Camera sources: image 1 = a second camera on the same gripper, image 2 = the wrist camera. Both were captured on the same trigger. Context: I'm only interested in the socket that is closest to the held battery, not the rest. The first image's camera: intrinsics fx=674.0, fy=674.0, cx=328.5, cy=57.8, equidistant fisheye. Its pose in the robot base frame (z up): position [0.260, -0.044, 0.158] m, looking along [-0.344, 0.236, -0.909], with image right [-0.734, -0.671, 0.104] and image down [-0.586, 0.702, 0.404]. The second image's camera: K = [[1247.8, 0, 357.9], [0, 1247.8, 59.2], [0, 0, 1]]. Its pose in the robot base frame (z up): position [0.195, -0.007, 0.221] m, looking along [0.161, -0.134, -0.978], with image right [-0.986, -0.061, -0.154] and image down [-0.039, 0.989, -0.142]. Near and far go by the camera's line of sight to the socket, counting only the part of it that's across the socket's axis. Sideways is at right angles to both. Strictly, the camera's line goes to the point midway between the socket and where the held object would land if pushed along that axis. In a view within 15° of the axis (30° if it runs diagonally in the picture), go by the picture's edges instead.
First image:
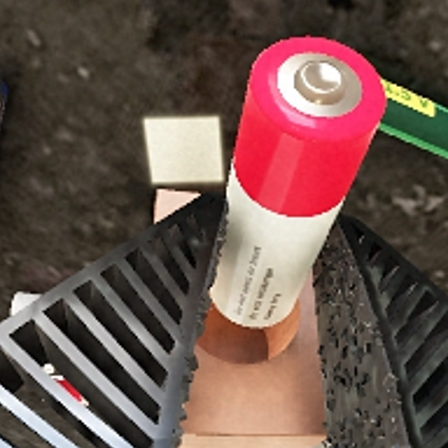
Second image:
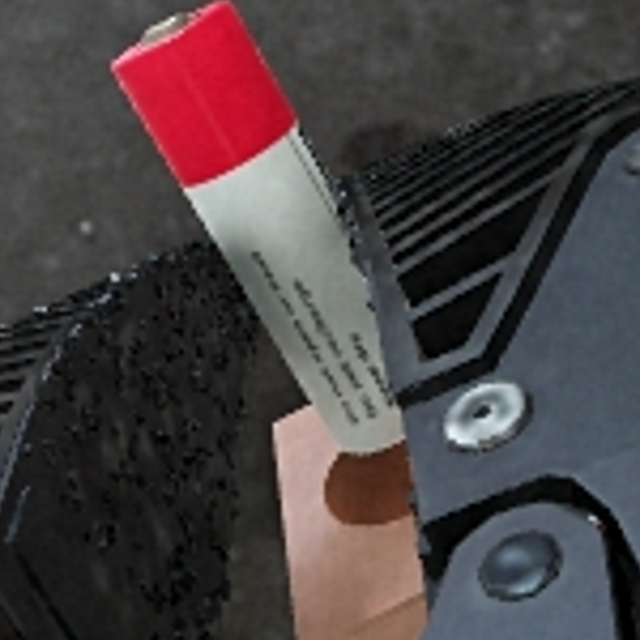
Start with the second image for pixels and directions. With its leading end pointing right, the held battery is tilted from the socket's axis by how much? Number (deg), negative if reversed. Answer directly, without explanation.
0

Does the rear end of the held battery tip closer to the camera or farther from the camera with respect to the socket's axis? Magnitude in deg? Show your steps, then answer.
If it were straight, the held battery would be seen about 59° from end-on
It's seen about 65° from end-on
Its rear end leans 65 - 59 = 6° farther from the camera, so its leading end points closer to the camera
Answer: farther, 6 deg

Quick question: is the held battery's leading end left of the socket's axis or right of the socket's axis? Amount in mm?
right, 1.6 mm

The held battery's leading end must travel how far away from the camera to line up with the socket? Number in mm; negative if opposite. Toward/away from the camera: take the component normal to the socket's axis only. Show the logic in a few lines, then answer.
The second image: leading end at (392, 413), socket at (402, 458)
The first image: leading end at (253, 287), socket at (241, 306)
Let g be the gap along the axis, d the offset away from the second image's camera, and s the offset to the right in the second image
s ≈ 1.6 mm
In the second image it looks 4.6 mm out along the axis: 0.84 g + 0.54 d = 4.6
In the first image it looks 3.6 mm out along the axis: 0.32 g + 0.8 d + 0.5 s = 3.6
Solving: g = 4.3 mm, d = 1.8 mm
Answer: -1.8
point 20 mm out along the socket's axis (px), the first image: (261, 265)
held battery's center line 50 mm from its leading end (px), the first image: (322, 77)
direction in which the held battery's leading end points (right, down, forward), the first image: [-0.22, 0.69, 0.69]
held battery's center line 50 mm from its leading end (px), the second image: (165, 24)
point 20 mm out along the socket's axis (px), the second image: (319, 315)
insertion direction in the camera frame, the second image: [0.45, 0.85, 0.28]
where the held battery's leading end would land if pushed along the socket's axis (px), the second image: (409, 443)
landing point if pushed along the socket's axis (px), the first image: (249, 295)

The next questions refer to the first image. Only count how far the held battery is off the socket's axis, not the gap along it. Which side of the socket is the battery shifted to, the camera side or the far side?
The far side, 2.3 mm.

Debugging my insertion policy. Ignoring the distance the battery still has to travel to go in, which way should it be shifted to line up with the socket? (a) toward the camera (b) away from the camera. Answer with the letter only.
a
